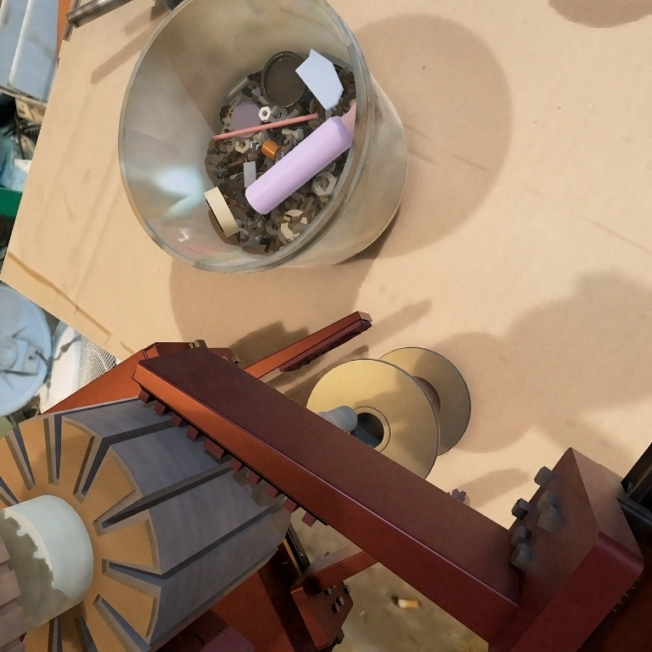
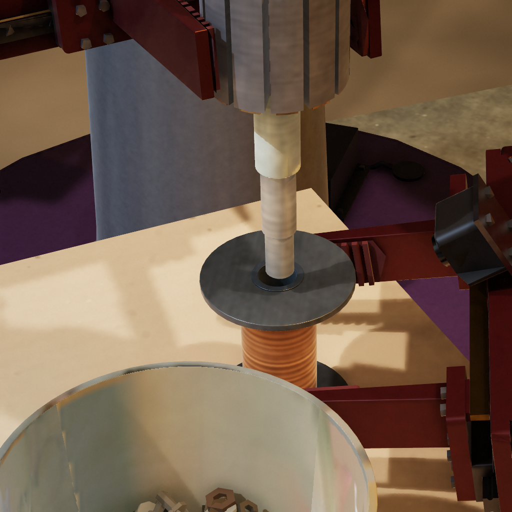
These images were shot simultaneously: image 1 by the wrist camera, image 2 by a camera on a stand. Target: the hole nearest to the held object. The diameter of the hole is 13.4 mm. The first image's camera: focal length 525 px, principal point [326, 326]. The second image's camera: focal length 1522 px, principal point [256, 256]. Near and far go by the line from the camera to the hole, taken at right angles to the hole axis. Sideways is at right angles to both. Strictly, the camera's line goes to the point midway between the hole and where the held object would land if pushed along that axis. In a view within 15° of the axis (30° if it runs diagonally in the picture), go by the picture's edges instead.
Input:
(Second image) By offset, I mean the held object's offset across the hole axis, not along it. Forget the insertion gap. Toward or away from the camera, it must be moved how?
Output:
Away from the camera

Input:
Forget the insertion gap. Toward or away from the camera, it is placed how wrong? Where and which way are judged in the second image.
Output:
Too much toward the camera

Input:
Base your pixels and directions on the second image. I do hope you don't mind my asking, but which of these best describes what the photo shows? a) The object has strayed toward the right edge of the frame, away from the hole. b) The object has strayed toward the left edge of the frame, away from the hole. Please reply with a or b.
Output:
a

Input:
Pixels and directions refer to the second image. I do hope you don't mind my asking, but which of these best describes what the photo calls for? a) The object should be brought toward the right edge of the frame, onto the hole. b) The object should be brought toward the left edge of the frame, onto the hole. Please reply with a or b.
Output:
b
